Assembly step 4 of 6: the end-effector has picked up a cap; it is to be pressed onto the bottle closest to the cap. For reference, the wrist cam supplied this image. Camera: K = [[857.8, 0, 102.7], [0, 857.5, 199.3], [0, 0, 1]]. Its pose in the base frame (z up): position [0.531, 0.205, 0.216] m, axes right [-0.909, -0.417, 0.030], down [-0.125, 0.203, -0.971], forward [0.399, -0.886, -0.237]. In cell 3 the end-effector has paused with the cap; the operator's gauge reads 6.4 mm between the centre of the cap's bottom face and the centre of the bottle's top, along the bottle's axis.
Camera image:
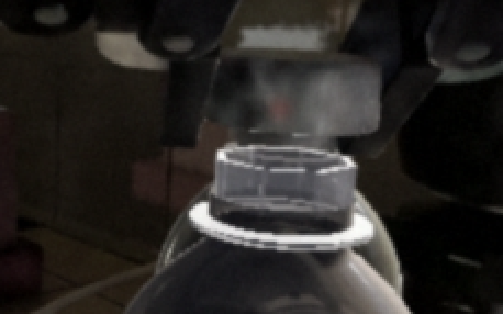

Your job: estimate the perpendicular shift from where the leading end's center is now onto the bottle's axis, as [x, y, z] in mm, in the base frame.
[-0.1, 0.1, 0.0]
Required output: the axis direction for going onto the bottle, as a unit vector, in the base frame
[0.00, 0.00, -1.00]
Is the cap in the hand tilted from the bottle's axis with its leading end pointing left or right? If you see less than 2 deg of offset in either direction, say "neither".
neither
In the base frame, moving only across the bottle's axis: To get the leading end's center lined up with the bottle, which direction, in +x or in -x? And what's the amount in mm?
-x, 0.1 mm
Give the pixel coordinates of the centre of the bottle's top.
(284, 157)
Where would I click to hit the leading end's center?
(286, 121)
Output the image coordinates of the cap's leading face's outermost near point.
(285, 135)
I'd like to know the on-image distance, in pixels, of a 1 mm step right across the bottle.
5.9
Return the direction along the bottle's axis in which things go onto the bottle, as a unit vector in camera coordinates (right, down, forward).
[-0.03, 0.97, 0.24]
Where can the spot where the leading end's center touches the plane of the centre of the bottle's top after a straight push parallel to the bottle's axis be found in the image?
(283, 157)
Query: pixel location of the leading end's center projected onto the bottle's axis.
(287, 121)
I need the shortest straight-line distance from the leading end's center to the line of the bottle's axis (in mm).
0.2 mm
